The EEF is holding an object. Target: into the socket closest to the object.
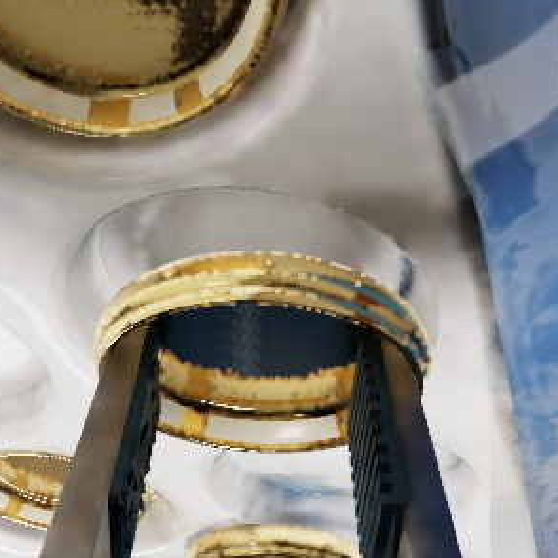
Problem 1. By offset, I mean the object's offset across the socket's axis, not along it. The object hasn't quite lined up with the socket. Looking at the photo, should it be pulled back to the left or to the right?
It should be pulled back to the left.
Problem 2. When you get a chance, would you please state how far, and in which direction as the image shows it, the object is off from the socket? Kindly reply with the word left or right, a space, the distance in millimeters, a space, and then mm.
right 3.6 mm
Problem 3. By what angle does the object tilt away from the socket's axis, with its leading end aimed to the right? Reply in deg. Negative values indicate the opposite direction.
-1.6
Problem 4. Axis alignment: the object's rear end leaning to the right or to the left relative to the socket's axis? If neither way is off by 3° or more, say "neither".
neither
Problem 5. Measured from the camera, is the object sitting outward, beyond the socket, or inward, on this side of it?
Inward
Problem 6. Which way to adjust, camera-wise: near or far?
Far.
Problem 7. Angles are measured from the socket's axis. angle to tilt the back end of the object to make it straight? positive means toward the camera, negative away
+4.3°
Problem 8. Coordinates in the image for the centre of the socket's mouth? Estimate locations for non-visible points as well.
(245, 326)
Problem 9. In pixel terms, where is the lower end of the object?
(261, 341)
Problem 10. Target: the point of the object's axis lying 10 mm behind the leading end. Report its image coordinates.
(259, 385)
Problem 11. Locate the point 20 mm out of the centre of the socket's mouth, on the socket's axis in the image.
(238, 404)
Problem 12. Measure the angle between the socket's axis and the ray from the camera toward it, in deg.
54.3
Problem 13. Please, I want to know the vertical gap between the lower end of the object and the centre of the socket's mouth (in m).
0.0106
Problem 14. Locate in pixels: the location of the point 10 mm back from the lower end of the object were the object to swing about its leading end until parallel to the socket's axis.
(257, 383)
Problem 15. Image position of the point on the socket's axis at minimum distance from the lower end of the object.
(241, 365)
